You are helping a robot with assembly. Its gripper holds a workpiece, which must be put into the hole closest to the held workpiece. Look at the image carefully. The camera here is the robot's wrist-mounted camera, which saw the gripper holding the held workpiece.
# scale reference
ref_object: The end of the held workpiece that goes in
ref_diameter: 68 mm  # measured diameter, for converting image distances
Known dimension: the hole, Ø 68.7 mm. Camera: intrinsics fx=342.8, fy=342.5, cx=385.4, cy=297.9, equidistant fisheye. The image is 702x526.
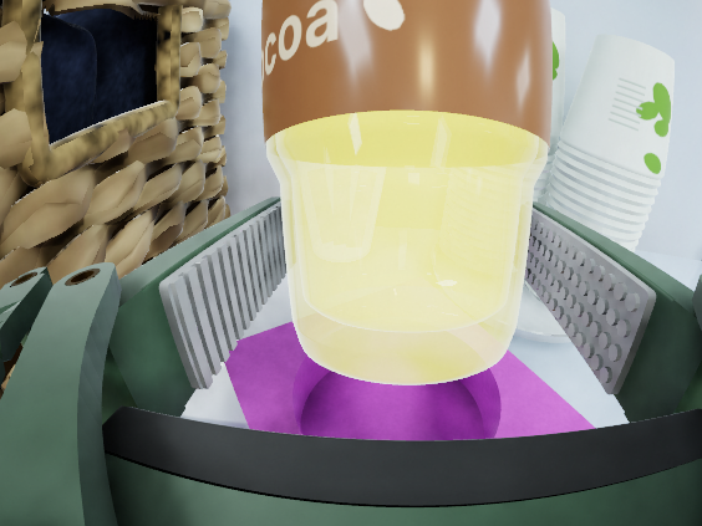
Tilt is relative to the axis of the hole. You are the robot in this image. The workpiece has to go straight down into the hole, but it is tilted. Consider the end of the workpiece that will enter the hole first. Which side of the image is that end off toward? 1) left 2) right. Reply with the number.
2
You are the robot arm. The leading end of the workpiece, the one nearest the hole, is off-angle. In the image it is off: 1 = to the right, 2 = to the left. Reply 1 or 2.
1
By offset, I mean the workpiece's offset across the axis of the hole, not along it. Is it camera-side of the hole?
No.
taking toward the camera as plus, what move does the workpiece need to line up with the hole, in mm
+7.8 mm
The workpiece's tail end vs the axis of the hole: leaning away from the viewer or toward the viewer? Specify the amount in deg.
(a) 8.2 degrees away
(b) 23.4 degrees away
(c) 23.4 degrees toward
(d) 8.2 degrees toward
b
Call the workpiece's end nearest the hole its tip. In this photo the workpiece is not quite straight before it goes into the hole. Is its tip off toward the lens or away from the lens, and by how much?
Toward the lens, 23.4°
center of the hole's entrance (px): [398, 389]
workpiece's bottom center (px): [403, 342]
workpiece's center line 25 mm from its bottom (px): [405, 262]
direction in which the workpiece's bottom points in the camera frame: [-0.01, 0.97, 0.25]
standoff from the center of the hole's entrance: 13.9 mm
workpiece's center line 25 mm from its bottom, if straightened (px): [412, 276]
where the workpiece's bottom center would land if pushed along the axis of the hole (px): [399, 370]
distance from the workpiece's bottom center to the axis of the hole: 7.8 mm
